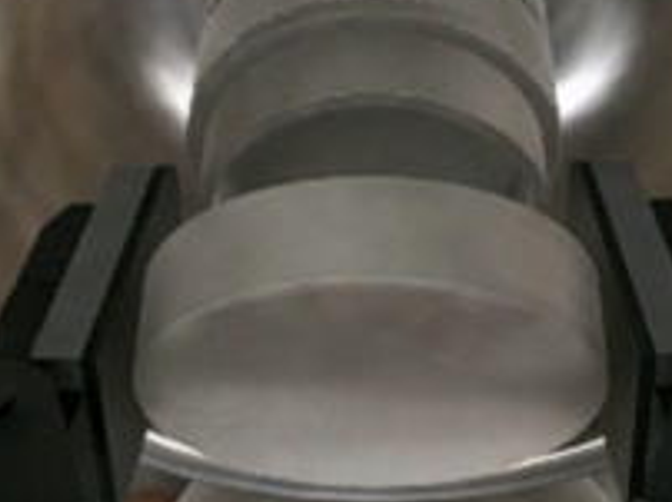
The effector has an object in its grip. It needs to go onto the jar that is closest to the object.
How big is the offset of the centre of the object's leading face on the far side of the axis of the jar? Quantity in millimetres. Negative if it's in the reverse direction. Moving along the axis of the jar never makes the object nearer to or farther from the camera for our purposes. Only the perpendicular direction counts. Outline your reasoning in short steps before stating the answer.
Leading end at (371, 298), jar at (373, 223)
Gap along the axis ≈ 12.9 mm
Pushed straight on, it lands at (372, 213)
Its miss has a component of 10.1 px towards the camera
Scale that way ≈ 5.63 px/mm
Offset = 10.1 / 5.63 = 1.8 mm
=> -1.8
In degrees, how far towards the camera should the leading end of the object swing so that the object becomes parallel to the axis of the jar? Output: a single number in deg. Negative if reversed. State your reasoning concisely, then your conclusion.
If it were straight, the object would be seen about 51° from end-on
It's seen about 62° from end-on
Its tail end leans 62 - 51 = 11° away from the camera, so its leading end points towards the camera
=> -11
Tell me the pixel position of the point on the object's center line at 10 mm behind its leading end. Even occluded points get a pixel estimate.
(371, 381)
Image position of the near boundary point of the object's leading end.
(373, 174)
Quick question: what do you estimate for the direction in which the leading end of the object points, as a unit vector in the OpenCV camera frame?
[0.00, -0.78, 0.63]
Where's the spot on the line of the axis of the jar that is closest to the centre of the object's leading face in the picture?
(372, 308)
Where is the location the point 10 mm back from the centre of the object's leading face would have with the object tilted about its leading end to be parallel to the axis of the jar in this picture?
(371, 372)
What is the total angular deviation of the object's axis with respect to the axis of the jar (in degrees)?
11
